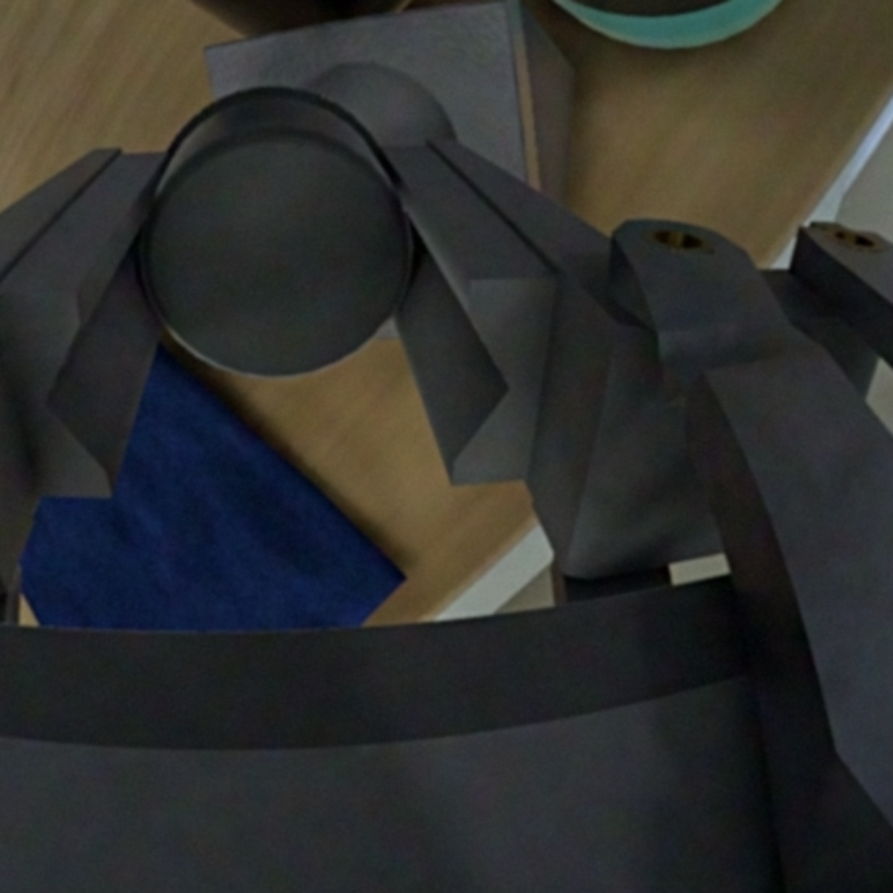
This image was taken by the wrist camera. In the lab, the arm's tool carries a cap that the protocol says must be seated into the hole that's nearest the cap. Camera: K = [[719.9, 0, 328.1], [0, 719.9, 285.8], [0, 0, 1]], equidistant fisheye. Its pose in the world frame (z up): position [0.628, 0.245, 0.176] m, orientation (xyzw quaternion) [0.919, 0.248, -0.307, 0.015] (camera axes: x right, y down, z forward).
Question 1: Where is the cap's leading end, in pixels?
[273, 204]
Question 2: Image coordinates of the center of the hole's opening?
[361, 160]
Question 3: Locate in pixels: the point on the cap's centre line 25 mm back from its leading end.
[276, 263]
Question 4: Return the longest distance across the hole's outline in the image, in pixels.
199 px
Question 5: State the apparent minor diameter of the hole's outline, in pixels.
184 px
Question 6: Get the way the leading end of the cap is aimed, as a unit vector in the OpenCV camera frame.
[-0.09, -0.40, 0.91]
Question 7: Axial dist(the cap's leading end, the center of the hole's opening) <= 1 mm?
no
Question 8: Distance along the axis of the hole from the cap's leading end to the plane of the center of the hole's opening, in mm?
32 mm
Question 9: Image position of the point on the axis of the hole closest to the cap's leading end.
[305, 208]
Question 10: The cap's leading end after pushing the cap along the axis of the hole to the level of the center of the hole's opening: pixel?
[335, 157]
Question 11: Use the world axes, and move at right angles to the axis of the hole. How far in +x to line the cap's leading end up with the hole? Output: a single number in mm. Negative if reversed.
5
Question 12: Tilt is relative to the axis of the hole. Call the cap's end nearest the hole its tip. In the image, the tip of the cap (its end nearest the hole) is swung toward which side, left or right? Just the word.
left
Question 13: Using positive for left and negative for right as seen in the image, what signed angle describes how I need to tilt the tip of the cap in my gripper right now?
-23°
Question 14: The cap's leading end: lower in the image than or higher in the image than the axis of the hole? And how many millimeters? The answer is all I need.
0 mm
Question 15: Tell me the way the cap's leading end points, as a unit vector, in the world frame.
[-0.75, 0.15, -0.64]
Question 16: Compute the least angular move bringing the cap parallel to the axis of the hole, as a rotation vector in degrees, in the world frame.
[5, -20, -11]
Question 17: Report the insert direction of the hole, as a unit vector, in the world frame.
[-0.45, 0.33, -0.83]
